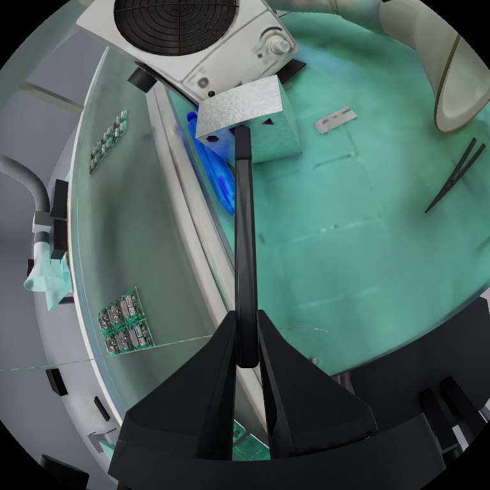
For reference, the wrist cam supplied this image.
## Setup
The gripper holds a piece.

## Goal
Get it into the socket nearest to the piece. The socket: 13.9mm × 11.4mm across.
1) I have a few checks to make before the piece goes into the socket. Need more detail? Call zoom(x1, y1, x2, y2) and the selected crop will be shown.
zoom(190, 110, 290, 210)
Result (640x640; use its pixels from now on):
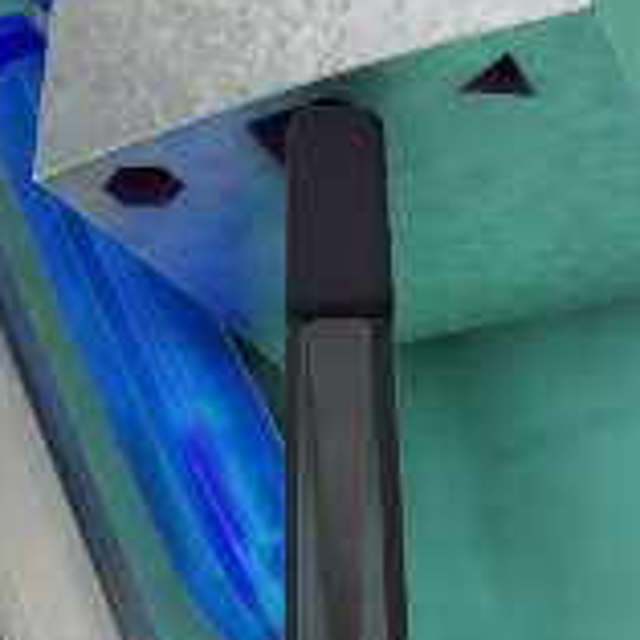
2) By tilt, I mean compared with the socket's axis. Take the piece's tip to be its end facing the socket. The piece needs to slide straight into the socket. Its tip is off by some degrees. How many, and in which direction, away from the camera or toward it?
14 degrees, away from the camera.
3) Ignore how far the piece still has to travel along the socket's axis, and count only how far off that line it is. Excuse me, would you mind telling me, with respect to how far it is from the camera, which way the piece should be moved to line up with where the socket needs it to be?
Farther from the camera
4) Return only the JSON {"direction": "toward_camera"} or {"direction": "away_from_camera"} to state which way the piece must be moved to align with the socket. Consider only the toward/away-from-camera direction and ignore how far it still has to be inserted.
{"direction": "away_from_camera"}
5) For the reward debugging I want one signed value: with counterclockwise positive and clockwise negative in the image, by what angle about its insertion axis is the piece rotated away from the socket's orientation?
-25°
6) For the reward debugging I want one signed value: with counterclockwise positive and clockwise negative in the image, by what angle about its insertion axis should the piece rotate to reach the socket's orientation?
25°
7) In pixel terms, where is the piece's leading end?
(335, 130)
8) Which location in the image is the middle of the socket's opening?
(311, 131)
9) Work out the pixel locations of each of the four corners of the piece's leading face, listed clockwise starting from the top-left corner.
(289, 103), (380, 100), (379, 156), (293, 158)
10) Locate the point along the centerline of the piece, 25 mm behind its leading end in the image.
(338, 257)
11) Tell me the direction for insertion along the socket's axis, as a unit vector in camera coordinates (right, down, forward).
[-0.02, -1.00, 0.09]
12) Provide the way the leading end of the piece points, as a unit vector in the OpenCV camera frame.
[-0.02, -0.94, 0.33]
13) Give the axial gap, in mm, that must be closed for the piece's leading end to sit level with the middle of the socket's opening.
3.6 mm
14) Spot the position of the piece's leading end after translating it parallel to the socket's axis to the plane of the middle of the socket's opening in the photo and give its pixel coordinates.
(335, 109)
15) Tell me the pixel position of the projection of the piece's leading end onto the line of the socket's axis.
(311, 152)
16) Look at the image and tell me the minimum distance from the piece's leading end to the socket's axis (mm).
6.0
